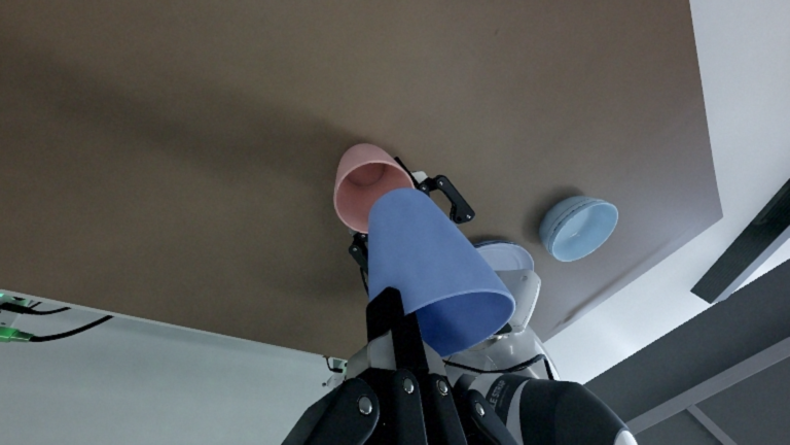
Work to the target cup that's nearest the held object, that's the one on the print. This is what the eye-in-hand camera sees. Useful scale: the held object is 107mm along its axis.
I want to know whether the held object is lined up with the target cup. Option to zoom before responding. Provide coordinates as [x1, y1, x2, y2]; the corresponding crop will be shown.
[250, 110, 540, 400]
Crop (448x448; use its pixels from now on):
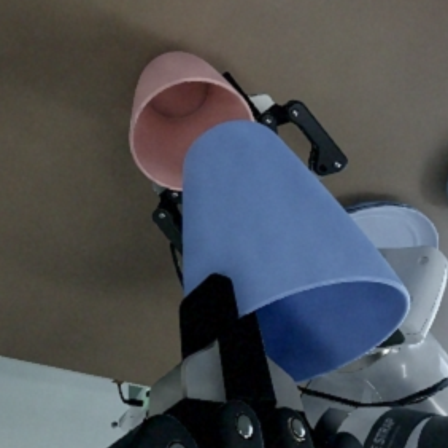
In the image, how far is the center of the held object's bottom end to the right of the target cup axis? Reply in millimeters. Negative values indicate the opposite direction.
16
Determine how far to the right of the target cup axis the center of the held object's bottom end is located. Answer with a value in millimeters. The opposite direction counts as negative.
16
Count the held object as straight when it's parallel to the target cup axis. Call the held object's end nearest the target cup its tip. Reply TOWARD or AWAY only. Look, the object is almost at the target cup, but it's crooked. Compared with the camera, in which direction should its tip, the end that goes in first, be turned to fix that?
AWAY
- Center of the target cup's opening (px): x=194, y=139
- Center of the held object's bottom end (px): x=232, y=159
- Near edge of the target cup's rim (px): x=170, y=86
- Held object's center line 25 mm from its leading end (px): x=243, y=190
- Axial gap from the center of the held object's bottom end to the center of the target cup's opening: 32 mm
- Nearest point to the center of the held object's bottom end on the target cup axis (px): x=203, y=165
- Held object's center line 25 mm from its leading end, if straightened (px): x=243, y=184
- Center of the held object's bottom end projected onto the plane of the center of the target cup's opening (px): x=219, y=134
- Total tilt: 9 degrees
